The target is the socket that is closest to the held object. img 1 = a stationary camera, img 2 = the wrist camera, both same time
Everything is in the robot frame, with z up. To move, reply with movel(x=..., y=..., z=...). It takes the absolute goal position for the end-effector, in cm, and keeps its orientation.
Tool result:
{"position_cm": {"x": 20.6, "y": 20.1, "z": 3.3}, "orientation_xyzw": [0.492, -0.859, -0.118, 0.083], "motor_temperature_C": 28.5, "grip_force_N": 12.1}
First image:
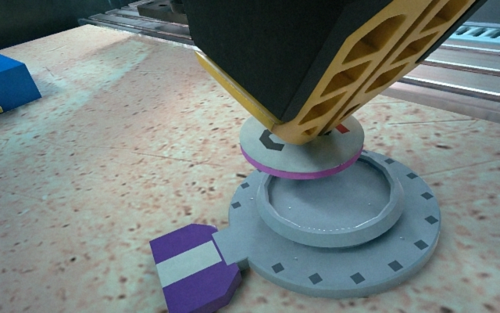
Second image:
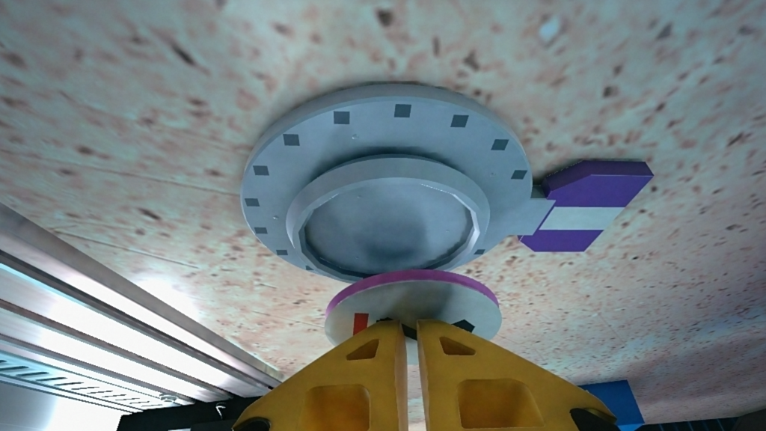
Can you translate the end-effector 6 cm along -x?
movel(x=14.6, y=20.1, z=3.3)
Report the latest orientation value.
[0.492, -0.859, -0.118, 0.083]
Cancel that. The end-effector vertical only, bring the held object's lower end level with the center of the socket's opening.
movel(x=20.6, y=20.1, z=1.7)
